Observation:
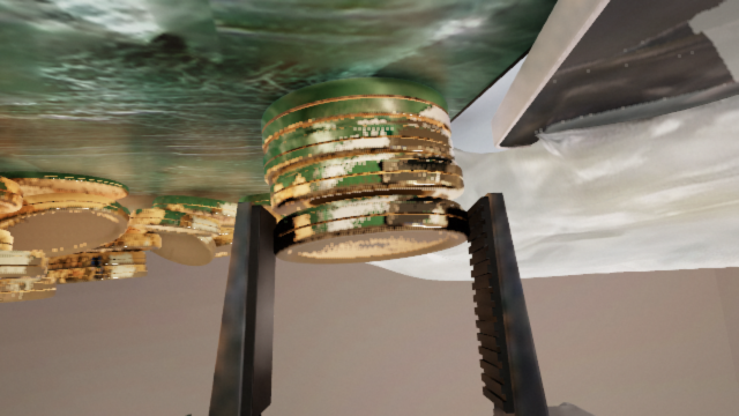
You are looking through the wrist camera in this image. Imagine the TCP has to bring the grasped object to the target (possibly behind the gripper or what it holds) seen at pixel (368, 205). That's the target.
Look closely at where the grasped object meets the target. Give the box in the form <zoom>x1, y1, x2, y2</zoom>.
<zoom>130, 10, 530, 410</zoom>
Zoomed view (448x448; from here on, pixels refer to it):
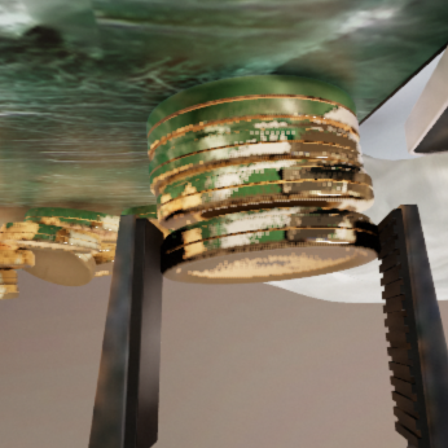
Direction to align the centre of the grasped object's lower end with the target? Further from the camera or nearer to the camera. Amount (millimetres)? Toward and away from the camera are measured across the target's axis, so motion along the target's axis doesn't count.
Hard to tell from this view: somewhere between 7.0 mm nearer and 9.0 mm further. A closer look or another angle would help.
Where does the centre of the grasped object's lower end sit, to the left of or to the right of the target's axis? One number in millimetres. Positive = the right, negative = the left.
-0.1
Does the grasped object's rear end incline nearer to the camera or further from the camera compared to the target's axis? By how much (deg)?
8° nearer
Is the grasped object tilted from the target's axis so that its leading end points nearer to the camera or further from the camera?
Further
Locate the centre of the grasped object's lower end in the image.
(268, 237)
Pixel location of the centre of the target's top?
(267, 218)
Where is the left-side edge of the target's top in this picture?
(162, 228)
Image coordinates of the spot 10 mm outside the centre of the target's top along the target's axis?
(269, 247)
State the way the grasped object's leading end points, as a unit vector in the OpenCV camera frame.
[-0.09, -0.96, 0.26]
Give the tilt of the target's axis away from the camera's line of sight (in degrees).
83
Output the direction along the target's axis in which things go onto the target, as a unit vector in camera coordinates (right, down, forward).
[-0.09, -0.99, 0.12]
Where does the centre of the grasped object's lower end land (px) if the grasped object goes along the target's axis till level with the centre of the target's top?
(266, 218)
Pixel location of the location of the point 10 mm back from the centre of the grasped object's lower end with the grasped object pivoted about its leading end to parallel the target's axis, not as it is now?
(271, 266)
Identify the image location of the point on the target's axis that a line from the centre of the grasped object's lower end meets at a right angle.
(269, 237)
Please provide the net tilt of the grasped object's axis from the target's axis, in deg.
8
